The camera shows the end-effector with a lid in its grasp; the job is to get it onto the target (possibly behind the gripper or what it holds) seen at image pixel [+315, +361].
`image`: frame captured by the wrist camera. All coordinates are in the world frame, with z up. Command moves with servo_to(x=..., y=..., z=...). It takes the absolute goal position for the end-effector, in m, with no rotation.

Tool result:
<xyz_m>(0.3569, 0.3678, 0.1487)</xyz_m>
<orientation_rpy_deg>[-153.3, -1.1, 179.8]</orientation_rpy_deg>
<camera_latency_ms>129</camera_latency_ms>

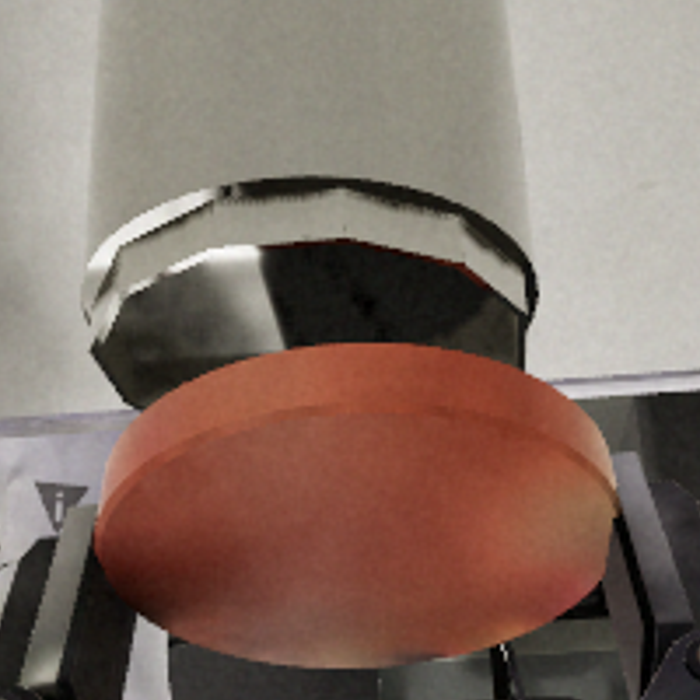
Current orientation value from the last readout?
[-153.3, -1.1, 179.8]
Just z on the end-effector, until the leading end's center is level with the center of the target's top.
servo_to(x=0.3569, y=0.3678, z=0.1243)
